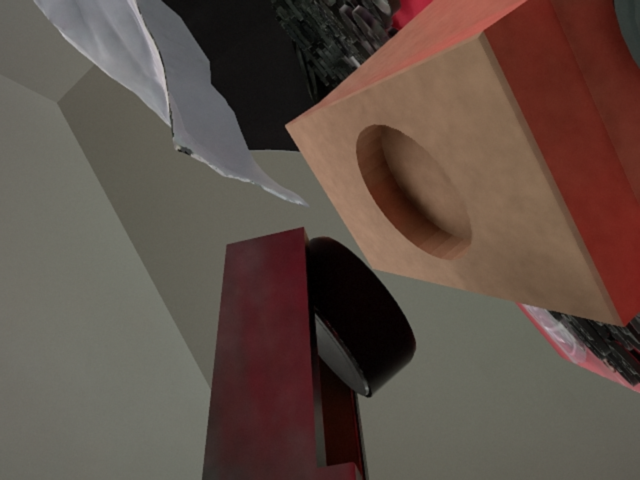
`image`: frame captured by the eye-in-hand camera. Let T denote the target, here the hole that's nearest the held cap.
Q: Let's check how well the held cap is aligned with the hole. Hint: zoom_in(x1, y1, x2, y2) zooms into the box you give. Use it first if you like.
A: zoom_in(250, 40, 620, 410)
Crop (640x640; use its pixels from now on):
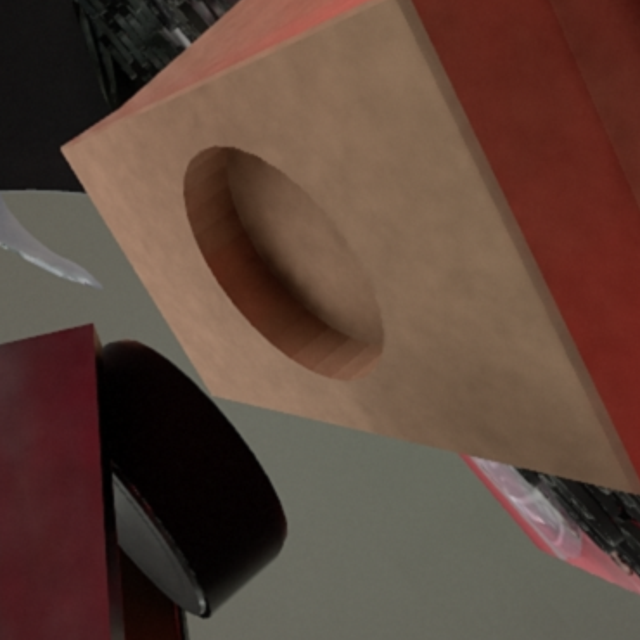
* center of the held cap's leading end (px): (196, 442)
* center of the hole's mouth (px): (275, 268)
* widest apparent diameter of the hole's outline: 280 px
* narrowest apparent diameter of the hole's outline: 128 px
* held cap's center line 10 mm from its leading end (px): (137, 490)
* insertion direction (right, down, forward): [0.77, -0.58, 0.27]
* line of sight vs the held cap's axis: 74.4 deg
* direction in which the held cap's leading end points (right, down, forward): [0.77, -0.58, 0.27]

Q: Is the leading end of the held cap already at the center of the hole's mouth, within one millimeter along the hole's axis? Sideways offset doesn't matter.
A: no
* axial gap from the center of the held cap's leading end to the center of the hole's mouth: 22.5 mm
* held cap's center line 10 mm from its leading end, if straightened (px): (137, 490)
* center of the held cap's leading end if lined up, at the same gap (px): (147, 367)
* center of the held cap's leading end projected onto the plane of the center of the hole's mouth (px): (319, 342)

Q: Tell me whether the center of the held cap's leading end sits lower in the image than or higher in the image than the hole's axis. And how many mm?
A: lower, 11.5 mm

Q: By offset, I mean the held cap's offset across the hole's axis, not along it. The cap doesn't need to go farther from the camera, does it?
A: No, it doesn't.

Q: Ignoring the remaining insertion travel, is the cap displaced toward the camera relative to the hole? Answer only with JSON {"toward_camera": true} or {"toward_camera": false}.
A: {"toward_camera": false}
